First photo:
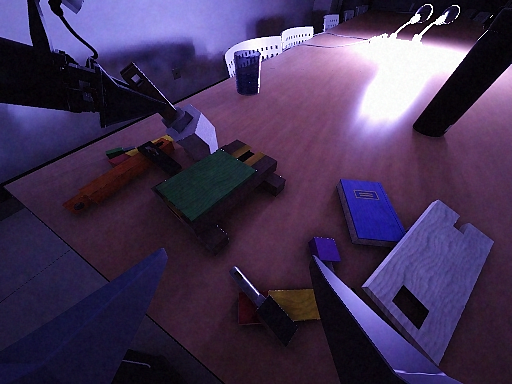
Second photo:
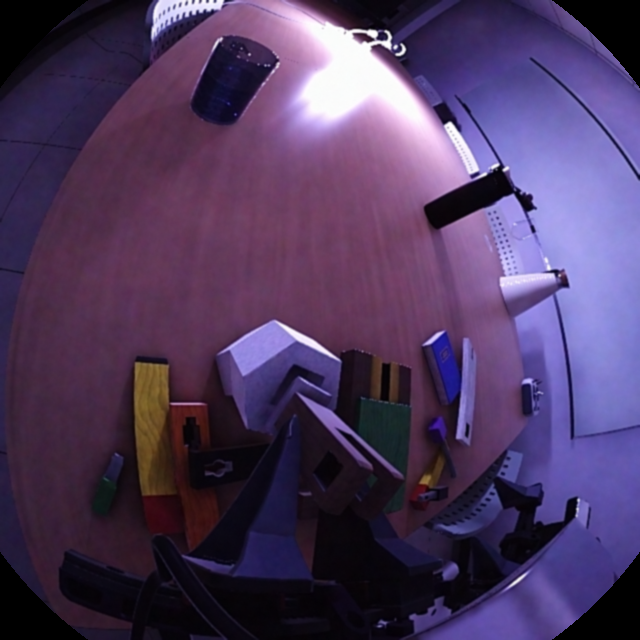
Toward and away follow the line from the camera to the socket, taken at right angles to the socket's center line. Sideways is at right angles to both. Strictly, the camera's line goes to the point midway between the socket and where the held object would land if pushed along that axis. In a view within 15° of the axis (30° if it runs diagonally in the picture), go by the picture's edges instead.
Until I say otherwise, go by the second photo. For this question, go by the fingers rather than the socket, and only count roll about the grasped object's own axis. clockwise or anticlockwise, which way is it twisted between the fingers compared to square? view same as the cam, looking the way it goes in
clockwise
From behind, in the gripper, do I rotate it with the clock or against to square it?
against
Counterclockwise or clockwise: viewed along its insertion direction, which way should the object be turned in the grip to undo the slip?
It should be turned counterclockwise in the grip.
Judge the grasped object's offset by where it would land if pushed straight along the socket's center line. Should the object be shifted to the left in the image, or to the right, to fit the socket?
It should be shifted to the right.
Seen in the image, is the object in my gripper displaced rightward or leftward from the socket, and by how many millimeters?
Leftward, 4 mm
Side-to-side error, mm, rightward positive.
-4 mm
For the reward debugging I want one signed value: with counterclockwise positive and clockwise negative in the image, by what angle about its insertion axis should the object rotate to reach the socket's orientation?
6°
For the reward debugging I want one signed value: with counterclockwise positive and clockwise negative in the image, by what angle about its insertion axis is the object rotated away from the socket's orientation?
-6°
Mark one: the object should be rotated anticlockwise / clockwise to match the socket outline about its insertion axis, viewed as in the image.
anticlockwise
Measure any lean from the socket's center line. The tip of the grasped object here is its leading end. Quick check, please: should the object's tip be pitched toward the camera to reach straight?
Yes
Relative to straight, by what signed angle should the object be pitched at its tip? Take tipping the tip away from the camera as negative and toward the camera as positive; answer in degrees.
+13°
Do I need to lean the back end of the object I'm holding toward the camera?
No.
